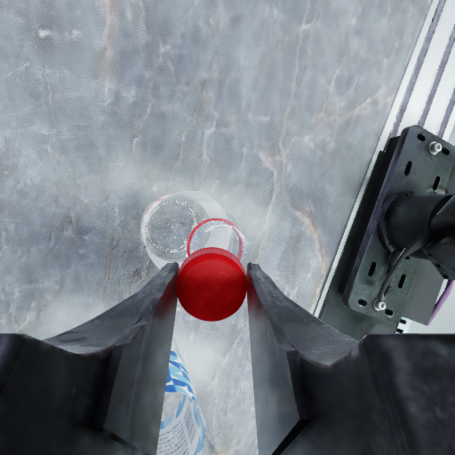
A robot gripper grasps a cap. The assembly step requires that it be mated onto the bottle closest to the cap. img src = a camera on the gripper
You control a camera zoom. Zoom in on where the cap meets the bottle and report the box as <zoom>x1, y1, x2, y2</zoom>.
<zoom>130, 190, 330, 390</zoom>
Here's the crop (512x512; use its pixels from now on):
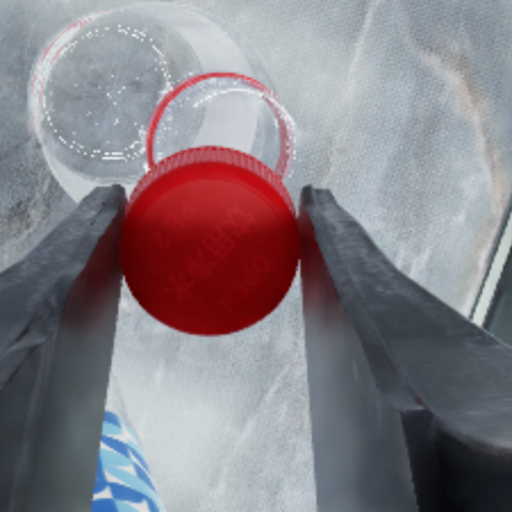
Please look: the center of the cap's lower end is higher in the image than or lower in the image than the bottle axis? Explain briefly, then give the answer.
Leading end at (210, 231), bottle at (237, 154)
Gap along the axis ≈ 11.2 mm
Pushed straight on, it lands at (195, 218)
Its miss has a component of 61.5 px down in the image
Scale that way ≈ 5.63 px/mm
Offset = 61.5 / 5.63 = 10.9 mm
Answer: Lower
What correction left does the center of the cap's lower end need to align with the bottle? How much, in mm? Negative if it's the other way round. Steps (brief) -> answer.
Leading end at (210, 231), bottle at (237, 154)
Gap along the axis ≈ 11.2 mm
Pushed straight on, it lands at (195, 218)
Its miss has a component of 42.7 px left
Scale that way ≈ 5.53 px/mm
Offset = 42.7 / 5.53 = 7.7 mm
Answer: -7.7
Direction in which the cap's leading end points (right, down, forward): [-0.04, -0.15, 0.99]
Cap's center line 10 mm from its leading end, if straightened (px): (225, 245)
